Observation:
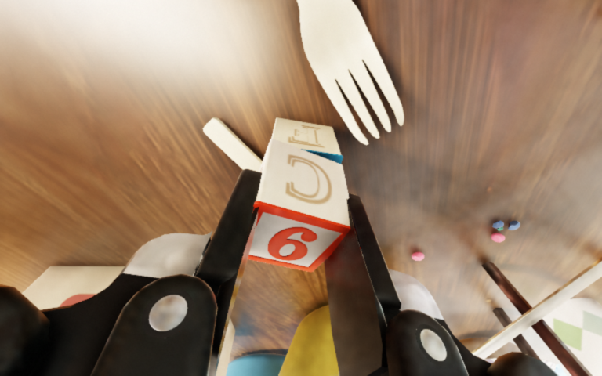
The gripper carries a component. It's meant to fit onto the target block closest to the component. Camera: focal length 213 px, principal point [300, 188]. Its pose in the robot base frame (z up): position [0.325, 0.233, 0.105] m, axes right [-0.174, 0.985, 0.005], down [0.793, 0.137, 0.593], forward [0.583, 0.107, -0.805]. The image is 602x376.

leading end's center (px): [294, 179]
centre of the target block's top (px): [300, 180]
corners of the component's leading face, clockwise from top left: [271, 136], [343, 164], [311, 210], [251, 192]
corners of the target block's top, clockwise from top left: [268, 144], [343, 156], [326, 209], [263, 201]
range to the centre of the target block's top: 9.0 cm
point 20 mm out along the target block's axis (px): [301, 212]
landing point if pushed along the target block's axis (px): [294, 175]

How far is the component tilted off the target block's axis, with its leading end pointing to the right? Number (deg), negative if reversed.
2

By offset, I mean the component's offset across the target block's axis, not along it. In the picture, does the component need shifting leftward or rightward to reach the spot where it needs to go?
It needs shifting rightward.

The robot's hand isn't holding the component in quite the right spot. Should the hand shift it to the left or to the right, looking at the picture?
It should shift it to the right.

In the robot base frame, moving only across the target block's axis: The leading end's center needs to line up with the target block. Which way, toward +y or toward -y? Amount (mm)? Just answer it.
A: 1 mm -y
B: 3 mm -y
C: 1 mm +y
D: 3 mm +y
D

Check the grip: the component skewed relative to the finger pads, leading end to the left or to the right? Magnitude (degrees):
0 degrees

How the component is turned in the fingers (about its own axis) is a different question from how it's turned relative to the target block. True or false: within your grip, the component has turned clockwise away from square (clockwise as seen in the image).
True

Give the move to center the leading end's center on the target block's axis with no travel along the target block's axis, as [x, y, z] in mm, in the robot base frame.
[1.8, 3.1, 0.0]

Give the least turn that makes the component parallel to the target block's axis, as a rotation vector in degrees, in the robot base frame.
[-1, -7, 0]

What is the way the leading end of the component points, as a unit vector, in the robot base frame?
[-0.13, 0.02, -0.99]

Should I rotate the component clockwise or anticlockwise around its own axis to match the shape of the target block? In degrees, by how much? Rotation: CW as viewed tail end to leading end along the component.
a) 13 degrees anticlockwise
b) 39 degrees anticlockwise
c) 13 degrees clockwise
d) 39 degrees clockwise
a

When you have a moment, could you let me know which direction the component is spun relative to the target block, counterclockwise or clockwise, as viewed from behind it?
Clockwise

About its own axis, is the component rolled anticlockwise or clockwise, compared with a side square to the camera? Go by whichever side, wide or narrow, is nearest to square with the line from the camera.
clockwise

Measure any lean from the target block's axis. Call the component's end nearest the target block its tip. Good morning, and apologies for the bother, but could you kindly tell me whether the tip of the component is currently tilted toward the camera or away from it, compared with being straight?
Toward

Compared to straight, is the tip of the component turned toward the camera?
Yes

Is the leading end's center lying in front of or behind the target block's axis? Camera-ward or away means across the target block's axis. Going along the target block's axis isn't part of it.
in front
